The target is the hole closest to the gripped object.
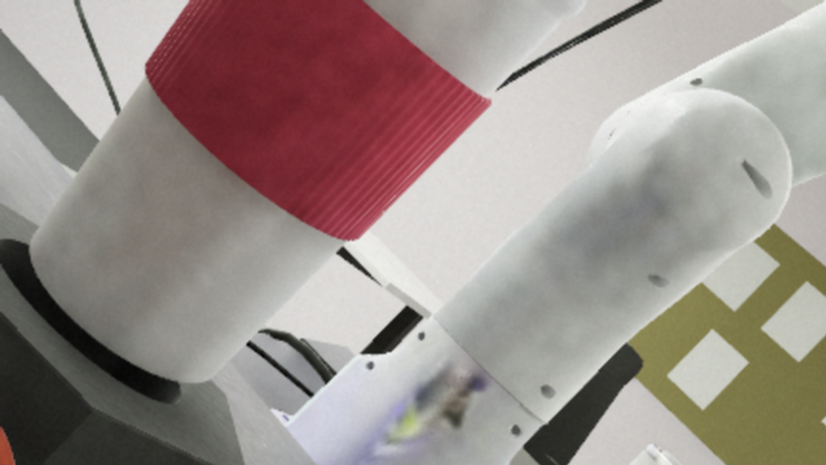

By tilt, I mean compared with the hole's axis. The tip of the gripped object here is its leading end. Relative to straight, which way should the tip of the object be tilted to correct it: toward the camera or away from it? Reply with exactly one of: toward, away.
toward
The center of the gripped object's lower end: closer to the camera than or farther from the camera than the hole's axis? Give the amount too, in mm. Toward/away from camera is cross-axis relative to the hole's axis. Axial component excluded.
Hard to tell from this view: probably between 8.0 mm closer and 3.0 mm farther. I'd look again from closer, or from another side.
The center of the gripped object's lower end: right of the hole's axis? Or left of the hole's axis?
Right
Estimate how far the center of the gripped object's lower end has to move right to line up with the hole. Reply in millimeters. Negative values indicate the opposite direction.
-4.4
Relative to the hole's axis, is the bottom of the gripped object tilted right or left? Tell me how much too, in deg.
Right, 3.8 degrees
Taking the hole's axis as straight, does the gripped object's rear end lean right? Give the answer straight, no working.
No
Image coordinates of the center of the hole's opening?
x=91, y=320
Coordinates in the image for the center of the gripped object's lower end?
x=123, y=309
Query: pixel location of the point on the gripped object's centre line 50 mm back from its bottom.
x=226, y=185
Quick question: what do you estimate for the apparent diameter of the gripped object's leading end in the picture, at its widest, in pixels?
226 px
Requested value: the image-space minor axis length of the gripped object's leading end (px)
79 px
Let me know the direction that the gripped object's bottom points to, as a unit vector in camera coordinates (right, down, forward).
[-0.66, 0.74, 0.16]
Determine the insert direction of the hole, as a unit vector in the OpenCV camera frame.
[-0.70, 0.72, 0.01]
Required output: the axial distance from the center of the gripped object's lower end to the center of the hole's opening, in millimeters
9.2 mm
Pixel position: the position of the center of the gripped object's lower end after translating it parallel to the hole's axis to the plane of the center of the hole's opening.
x=102, y=331
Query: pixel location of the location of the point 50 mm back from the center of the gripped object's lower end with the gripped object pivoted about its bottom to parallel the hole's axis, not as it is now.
x=237, y=190
